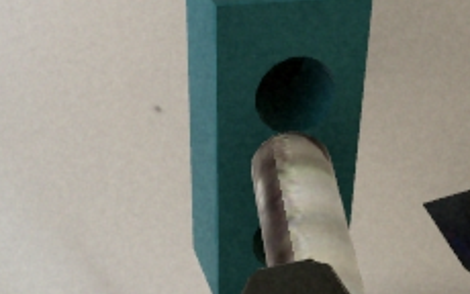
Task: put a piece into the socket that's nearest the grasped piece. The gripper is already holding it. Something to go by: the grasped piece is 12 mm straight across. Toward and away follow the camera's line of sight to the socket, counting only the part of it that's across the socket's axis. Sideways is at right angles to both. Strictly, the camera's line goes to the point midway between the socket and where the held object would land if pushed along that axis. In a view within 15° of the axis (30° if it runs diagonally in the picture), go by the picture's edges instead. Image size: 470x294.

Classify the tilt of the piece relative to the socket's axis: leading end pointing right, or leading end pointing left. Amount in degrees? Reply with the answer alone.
right, 13°
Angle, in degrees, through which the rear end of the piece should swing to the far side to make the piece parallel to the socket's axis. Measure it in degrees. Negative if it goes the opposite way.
-4
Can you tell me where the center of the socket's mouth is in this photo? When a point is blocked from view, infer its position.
[296, 95]
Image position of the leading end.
[289, 157]
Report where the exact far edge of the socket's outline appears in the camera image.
[315, 125]
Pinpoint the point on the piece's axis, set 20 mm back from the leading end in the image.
[309, 252]
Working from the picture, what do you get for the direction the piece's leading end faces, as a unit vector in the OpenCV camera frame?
[-0.19, -0.74, 0.64]
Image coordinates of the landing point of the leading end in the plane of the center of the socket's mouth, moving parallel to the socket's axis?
[261, 113]
